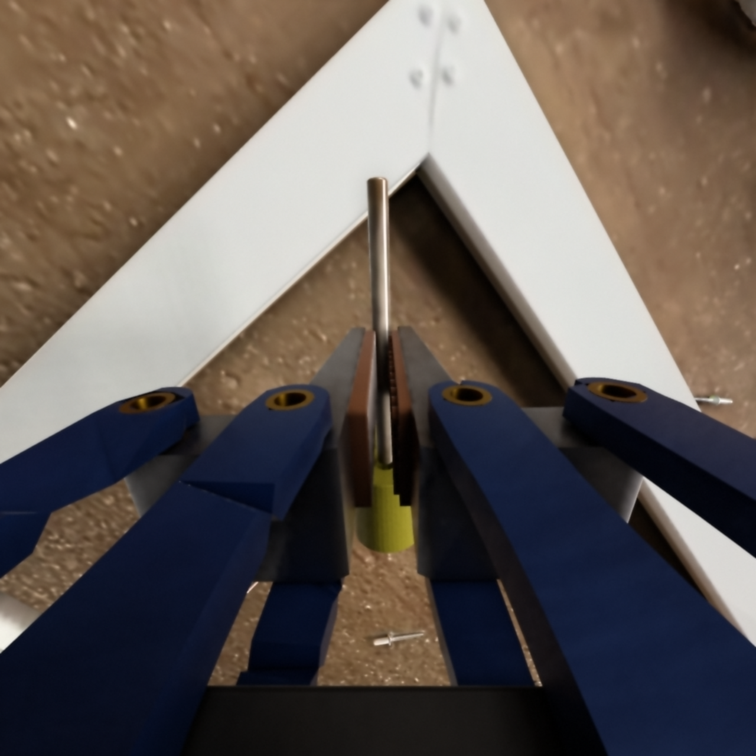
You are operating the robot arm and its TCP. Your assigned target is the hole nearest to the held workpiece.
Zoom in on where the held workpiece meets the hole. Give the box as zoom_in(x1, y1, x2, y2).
zoom_in(330, 380, 450, 500)
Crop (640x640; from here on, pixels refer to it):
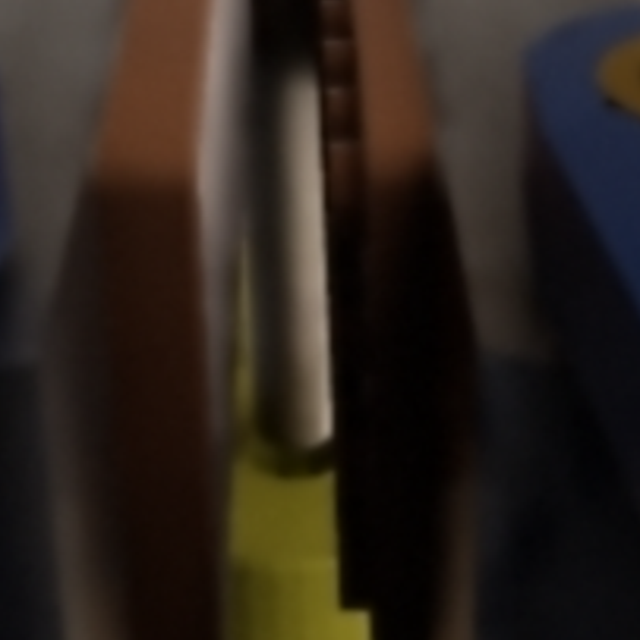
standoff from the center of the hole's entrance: 2 mm
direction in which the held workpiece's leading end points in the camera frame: [0.03, 0.94, 0.33]
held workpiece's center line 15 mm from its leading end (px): [288, 233]
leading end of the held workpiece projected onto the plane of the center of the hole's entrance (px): [295, 451]
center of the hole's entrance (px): [295, 450]
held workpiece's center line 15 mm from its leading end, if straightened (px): [287, 227]
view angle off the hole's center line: 59°
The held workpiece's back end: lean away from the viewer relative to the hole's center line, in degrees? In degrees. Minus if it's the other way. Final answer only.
-3
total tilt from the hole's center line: 3°
